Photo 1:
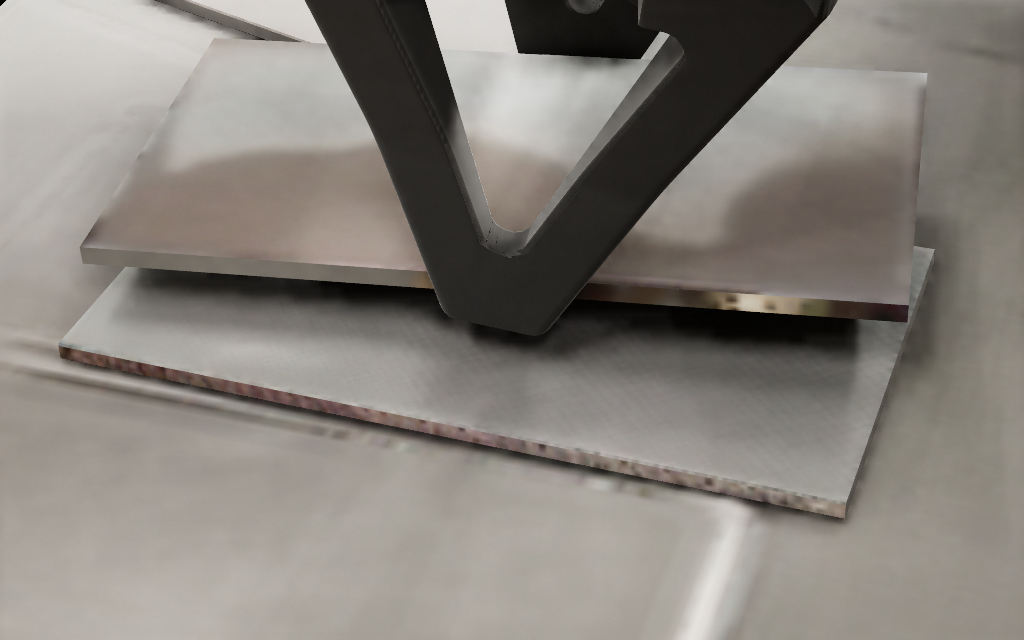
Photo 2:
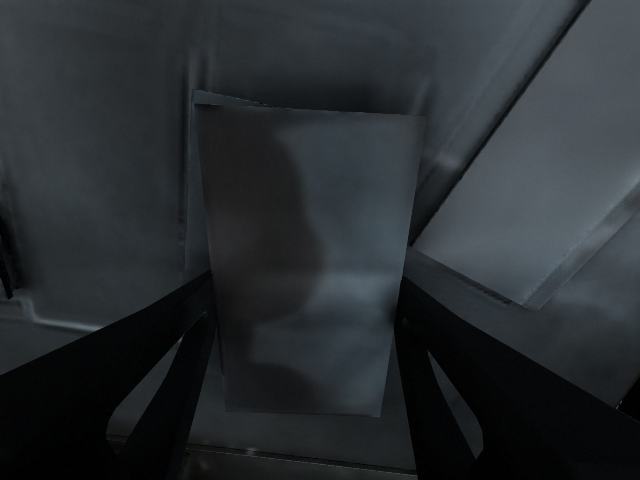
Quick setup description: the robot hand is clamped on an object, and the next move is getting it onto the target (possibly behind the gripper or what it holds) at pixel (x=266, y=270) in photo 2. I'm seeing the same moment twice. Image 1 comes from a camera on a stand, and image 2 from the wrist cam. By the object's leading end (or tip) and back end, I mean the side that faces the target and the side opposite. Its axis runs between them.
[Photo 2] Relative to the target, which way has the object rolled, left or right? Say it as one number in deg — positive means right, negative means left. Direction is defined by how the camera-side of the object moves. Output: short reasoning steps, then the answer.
Across its leading end, its midline runs from [215, 286] to [397, 292]
Matched to the target, that would run from [215, 273] to [394, 304]
So it's rolled about 9° left
Answer: -9

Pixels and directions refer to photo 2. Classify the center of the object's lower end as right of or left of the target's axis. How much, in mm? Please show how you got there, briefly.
Leading end at [307, 289], target at [266, 270]
Gap along the axis ≈ 11.3 mm
Pushed straight on, it lands at [308, 272]
Its miss has a component of 41.7 px right
Scale that way ≈ 2.67 px/mm
Offset = 41.7 / 2.67 = 15.6 mm
Answer: right, 15.6 mm

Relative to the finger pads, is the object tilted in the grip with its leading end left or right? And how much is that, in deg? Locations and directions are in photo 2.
Hard to tell from this view: somewhere between 8° left and 21° right. A closer look or another angle would help.

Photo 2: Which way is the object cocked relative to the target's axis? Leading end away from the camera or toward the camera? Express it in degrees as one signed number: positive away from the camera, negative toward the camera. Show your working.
Leading end at [307, 289]
10 mm back along its center line: [306, 306]
If it were straight, that would be at [305, 306]
The difference has a component of 0.3 px toward the camera
At about 2.64 px/mm, that's 0.3 / 2.64 = 0.1 mm
Its back end leans asin(0.1 / 10) = 1° that way, so its leading end points away from the camera
Answer: +1

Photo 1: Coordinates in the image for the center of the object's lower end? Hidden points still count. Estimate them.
[524, 172]

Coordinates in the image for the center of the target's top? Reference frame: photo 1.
[505, 295]

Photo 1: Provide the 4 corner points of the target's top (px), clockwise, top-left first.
[241, 132], [938, 247], [848, 506], [54, 345]

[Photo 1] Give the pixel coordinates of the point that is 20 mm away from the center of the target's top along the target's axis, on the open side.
[500, 178]

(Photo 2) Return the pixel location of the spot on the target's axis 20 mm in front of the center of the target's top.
[256, 301]

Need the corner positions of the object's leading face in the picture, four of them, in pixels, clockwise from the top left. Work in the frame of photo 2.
[197, 103], [425, 114], [378, 411], [227, 406]

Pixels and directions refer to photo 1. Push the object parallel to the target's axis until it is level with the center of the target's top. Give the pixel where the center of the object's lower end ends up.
[526, 235]

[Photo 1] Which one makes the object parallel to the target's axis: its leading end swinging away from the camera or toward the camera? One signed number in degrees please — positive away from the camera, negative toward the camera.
0

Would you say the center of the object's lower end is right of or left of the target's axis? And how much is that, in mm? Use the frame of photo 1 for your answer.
right, 3.5 mm

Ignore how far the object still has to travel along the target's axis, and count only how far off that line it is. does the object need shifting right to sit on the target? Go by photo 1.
no

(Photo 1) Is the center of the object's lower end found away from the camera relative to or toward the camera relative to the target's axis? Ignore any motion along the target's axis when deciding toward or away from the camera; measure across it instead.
away
